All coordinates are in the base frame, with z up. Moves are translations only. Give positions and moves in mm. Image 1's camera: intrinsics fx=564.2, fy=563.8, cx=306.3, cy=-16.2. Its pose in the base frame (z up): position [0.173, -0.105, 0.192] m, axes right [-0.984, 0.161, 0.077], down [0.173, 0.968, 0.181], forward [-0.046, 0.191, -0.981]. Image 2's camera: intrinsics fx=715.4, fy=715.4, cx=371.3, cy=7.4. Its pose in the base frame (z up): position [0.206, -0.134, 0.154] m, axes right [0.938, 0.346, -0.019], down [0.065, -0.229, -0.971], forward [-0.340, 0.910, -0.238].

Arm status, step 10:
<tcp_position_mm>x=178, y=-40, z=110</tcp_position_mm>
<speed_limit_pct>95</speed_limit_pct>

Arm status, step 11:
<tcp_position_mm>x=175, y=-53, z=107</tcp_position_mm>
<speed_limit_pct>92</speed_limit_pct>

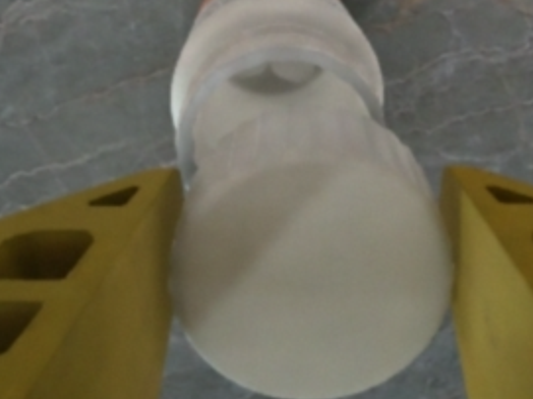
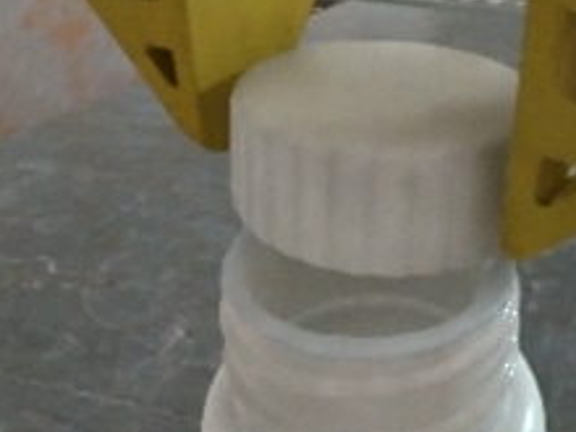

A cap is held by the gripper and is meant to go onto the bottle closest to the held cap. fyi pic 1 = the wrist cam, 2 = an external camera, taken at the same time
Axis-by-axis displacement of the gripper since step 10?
x=-3, y=-13, z=-3
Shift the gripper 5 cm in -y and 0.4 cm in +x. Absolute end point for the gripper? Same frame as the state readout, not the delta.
x=179, y=-103, z=107
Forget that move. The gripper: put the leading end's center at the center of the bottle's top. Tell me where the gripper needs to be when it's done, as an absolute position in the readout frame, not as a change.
x=177, y=-65, z=104
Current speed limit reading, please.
92%
